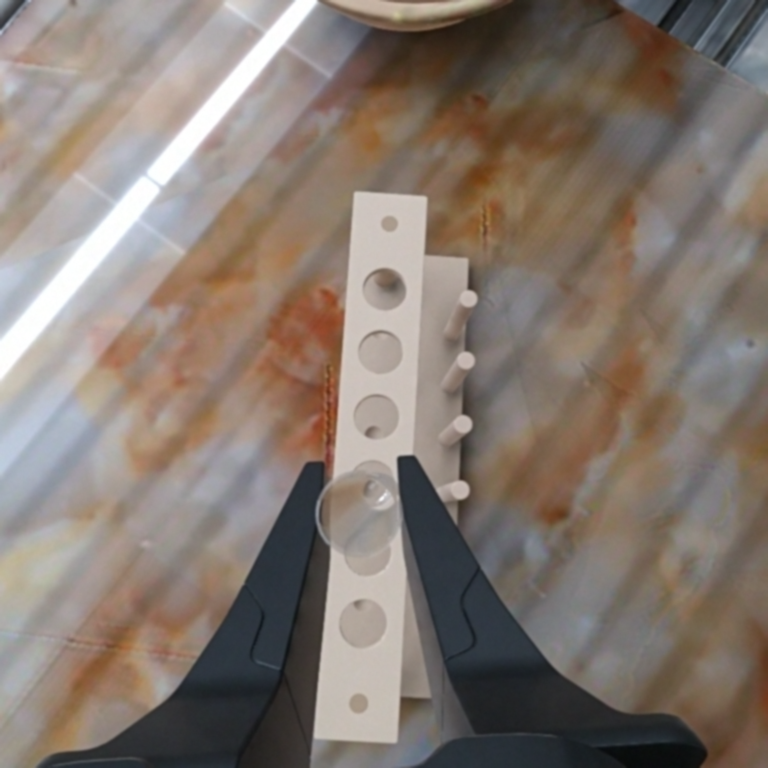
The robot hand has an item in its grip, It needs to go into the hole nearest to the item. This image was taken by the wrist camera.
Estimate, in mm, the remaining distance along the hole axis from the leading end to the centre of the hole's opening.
Can't tell exactly from nearly end-on: about 0 to 22 mm. A side view would help.
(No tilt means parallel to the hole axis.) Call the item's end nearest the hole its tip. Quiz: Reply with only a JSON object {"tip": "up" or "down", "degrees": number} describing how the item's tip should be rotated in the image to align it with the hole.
{"tip": "down", "degrees": 2.7}
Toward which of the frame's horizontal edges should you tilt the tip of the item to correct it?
Toward the bottom edge
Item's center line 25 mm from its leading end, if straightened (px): (382, 490)
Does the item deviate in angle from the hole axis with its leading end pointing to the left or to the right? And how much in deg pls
2.9° right
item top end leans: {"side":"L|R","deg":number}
{"side":"L","deg":2.9}
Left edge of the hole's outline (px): (349, 483)
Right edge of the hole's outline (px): (395, 483)
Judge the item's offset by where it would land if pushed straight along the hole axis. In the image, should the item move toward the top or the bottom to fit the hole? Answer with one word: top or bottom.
top
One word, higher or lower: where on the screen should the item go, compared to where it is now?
higher
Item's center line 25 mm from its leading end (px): (379, 493)
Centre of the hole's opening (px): (372, 483)
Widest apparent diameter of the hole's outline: 46 px
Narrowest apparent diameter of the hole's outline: 46 px
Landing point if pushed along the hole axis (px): (380, 492)
